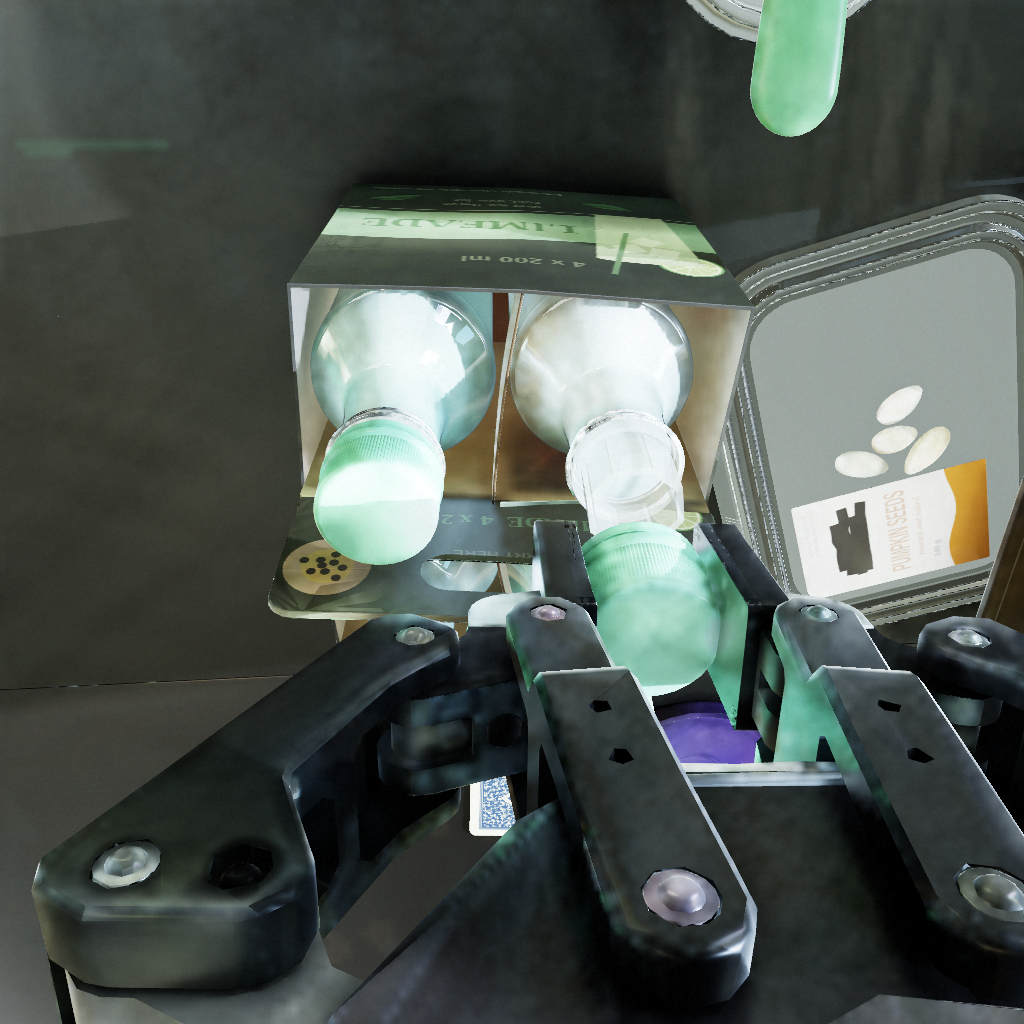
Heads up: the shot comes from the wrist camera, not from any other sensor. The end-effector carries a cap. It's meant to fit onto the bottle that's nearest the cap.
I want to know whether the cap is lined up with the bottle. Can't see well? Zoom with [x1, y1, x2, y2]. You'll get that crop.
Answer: [460, 400, 750, 690]
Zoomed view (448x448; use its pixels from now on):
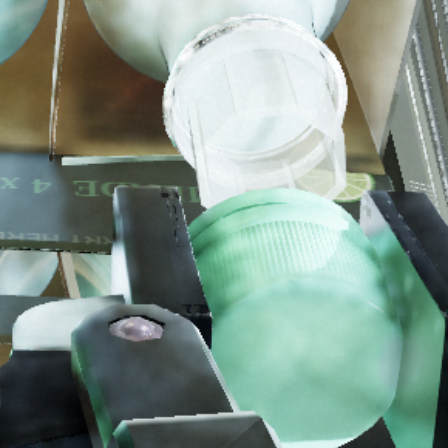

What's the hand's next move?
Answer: Shift the cap 3.5 mm right. Then push it straight on.

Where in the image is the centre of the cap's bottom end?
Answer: [268, 275]

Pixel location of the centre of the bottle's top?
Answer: [271, 170]

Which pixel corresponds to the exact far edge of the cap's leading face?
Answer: [288, 355]

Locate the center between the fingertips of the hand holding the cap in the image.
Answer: [262, 265]

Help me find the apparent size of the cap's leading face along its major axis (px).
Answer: 209 px

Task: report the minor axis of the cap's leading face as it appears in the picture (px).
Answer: 169 px

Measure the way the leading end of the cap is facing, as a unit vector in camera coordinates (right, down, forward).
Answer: [-0.03, -0.50, 0.86]

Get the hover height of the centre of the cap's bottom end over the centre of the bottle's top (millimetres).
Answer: 21.6 mm

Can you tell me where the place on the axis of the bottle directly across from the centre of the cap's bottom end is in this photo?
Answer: [296, 267]

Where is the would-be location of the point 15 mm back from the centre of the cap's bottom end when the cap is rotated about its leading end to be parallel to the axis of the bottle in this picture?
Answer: [286, 356]

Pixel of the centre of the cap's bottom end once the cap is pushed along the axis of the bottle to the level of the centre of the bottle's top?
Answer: [246, 178]
